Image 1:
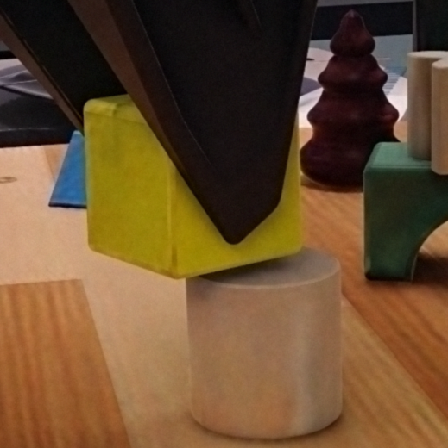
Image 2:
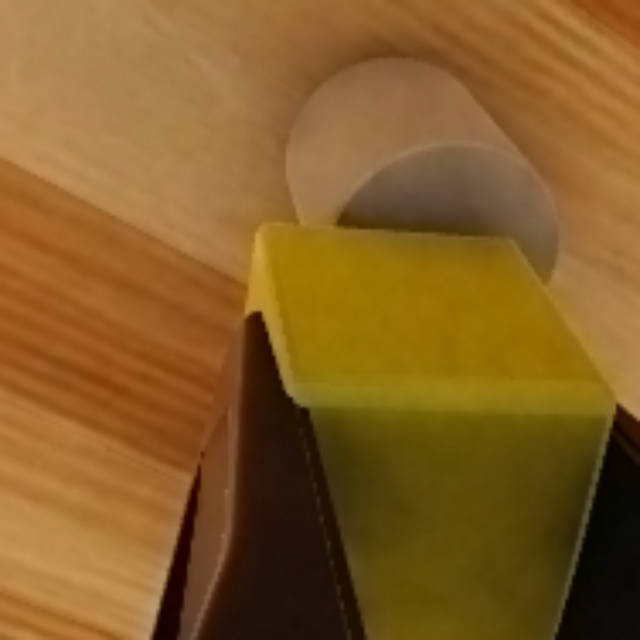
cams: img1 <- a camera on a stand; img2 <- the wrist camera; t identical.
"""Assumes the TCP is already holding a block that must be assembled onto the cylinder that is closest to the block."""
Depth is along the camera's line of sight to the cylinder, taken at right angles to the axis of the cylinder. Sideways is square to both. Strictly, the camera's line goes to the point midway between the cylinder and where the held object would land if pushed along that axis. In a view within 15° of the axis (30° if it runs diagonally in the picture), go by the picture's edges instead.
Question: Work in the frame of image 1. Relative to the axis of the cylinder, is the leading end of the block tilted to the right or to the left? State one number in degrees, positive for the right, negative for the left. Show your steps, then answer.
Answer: Leading end at (194, 252)
10 mm back along its center line: (191, 200)
If it were straight, that would be at (192, 200)
The difference has a component of 0.2 px to the left
At about 5.41 px/mm, that's 0.2 / 5.41 = 0.0 mm
Its tail end leans asin(0.0 / 10) = 0° that way
=> 0

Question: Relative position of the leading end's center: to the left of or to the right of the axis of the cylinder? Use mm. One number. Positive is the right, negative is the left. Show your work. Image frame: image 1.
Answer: Leading end at (194, 252), cylinder at (262, 262)
Gap along the axis ≈ 2.2 mm
Pushed straight on, it lands at (194, 264)
Its miss has a component of 68.1 px to the left
Scale that way ≈ 5.36 px/mm
Offset = 68.1 / 5.36 = 12.7 mm
=> -12.7

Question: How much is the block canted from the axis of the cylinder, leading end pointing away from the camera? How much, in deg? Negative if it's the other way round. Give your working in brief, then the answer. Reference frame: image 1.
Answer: If it were straight, the block would be seen about 74° from end-on
It's seen about 76° from end-on
Its tail end leans 76 - 74 = 2° further from the camera, so its leading end points nearer to the camera
=> -2

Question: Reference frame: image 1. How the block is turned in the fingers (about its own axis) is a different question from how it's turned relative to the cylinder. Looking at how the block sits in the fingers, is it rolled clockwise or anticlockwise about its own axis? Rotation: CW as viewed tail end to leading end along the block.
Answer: anticlockwise

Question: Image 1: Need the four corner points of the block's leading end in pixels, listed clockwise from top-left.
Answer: (86, 252), (212, 226), (304, 253), (172, 282)

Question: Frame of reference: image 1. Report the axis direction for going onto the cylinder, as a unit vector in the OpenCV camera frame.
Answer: [0.04, 0.96, 0.28]

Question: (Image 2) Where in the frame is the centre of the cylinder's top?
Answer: (444, 258)

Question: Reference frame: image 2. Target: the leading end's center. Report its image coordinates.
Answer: (367, 343)

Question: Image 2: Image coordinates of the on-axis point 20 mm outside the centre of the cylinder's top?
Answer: (502, 363)

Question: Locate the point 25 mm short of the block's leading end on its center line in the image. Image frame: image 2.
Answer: (420, 503)

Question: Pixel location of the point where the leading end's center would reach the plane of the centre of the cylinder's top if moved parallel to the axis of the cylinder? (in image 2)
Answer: (363, 332)

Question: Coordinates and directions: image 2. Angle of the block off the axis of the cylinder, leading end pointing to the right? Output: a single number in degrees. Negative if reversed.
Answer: +1
